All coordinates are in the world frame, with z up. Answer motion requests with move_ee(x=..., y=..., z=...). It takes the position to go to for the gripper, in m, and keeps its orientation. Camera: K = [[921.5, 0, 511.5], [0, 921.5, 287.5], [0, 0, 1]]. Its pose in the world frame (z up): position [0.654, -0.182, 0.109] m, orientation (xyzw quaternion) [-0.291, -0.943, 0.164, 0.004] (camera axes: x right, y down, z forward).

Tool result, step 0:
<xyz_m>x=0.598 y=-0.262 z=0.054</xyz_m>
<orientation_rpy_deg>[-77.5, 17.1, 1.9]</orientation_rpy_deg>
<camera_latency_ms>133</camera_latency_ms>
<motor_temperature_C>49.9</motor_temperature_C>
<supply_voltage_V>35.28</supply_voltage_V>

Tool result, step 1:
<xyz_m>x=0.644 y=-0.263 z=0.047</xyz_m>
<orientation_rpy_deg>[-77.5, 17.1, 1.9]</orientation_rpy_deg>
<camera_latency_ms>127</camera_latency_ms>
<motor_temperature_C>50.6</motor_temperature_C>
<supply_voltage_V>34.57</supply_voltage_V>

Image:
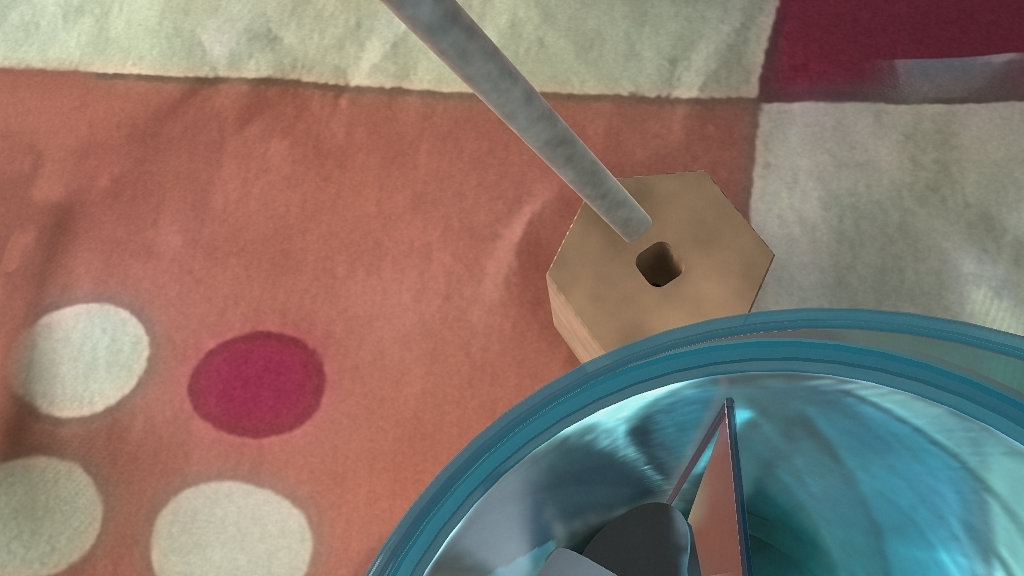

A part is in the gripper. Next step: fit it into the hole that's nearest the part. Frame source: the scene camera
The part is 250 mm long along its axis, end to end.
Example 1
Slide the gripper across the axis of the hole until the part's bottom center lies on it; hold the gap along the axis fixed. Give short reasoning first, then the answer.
Now at x=0.644 y=-0.263 z=0.047
Move by x=-0.005 y=0.004 z=0.000
x: 0.644 - 0.005 = 0.639
y: -0.263 + 0.004 = -0.259
z: 0.047 + 0.000 = 0.047
Answer: move_ee(x=0.639, y=-0.259, z=0.047)
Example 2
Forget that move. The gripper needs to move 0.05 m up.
move_ee(x=0.644, y=-0.263, z=0.097)
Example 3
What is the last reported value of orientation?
[-77.5, 17.1, 1.9]
